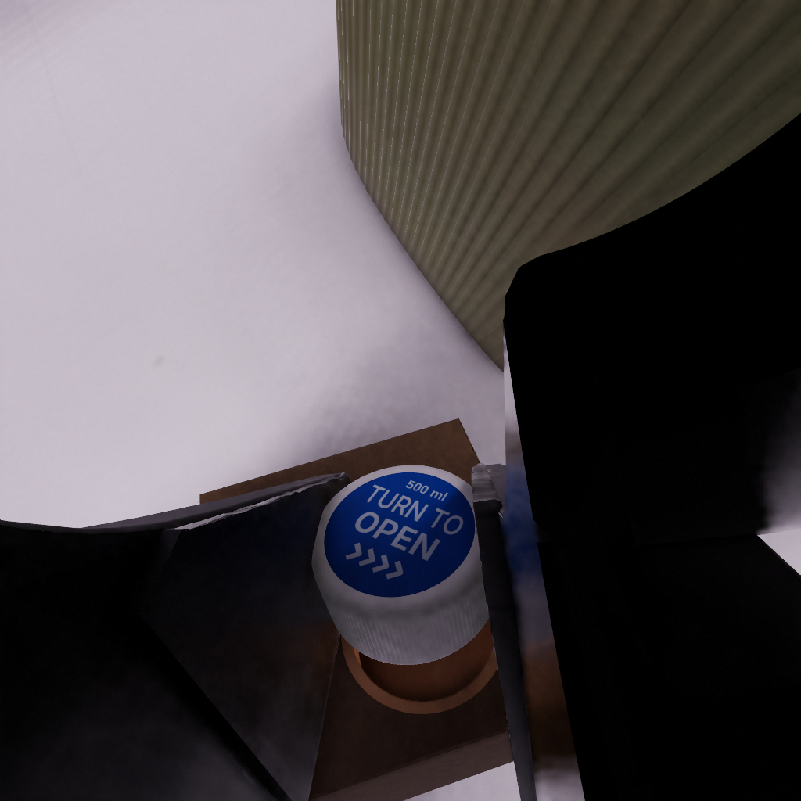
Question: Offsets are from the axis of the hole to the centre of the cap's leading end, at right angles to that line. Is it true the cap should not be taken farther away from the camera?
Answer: No
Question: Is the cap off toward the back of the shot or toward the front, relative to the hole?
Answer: Toward the front
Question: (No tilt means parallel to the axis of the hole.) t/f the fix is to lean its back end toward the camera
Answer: true
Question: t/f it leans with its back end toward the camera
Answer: false
